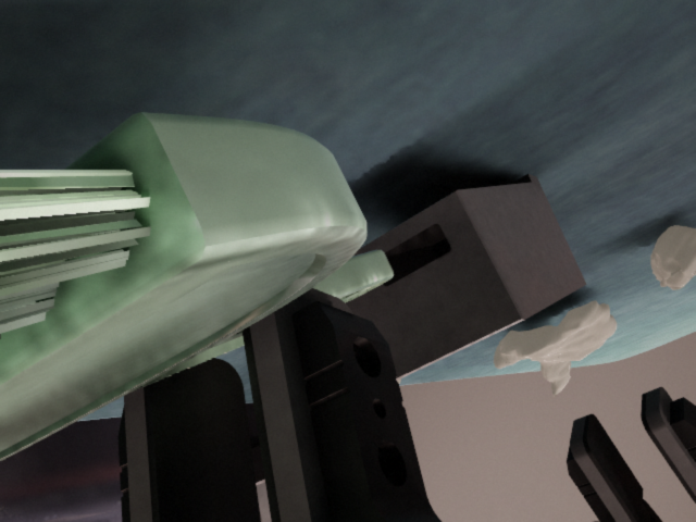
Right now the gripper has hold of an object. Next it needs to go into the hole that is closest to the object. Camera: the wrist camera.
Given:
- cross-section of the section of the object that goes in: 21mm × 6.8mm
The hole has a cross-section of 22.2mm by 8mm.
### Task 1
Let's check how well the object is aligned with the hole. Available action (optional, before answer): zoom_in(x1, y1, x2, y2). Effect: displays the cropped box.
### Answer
zoom_in(60, 100, 460, 500)
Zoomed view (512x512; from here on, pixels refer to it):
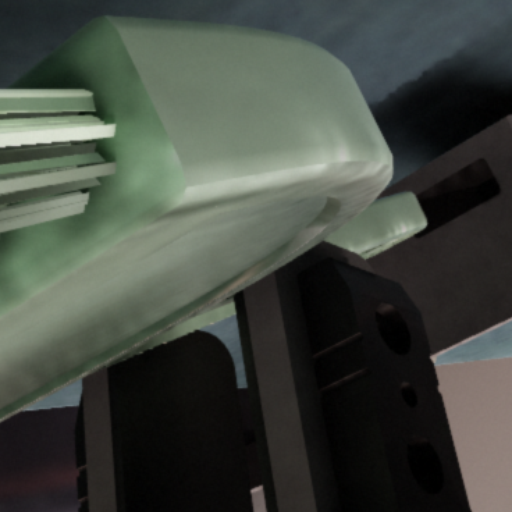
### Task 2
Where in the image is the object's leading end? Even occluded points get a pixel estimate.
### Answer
(393, 224)
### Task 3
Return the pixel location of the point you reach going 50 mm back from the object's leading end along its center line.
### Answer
(232, 282)
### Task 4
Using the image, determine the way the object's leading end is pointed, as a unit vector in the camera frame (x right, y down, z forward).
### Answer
[0.46, -0.14, 0.88]
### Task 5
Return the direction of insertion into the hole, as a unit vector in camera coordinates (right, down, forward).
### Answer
[0.51, -0.12, 0.85]
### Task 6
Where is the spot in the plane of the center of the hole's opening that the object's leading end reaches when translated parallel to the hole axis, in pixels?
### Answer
(457, 206)
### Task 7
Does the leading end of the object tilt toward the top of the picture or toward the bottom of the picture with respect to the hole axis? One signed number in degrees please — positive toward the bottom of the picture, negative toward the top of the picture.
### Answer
-2
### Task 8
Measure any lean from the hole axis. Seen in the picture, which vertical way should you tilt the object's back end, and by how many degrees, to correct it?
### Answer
Up, 2°
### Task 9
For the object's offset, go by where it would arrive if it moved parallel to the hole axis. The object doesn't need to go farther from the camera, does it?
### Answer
Yes, it does.
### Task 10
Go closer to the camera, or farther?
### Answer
Farther.
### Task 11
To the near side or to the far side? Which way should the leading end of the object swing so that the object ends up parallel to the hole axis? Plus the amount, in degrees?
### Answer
near side, 3°
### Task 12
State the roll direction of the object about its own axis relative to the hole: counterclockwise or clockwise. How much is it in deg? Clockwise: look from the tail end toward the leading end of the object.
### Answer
clockwise, 1°
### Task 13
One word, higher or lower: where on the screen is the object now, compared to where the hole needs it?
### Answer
lower
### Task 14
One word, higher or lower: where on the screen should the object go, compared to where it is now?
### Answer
higher
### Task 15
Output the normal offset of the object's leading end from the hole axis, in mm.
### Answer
2.4 mm
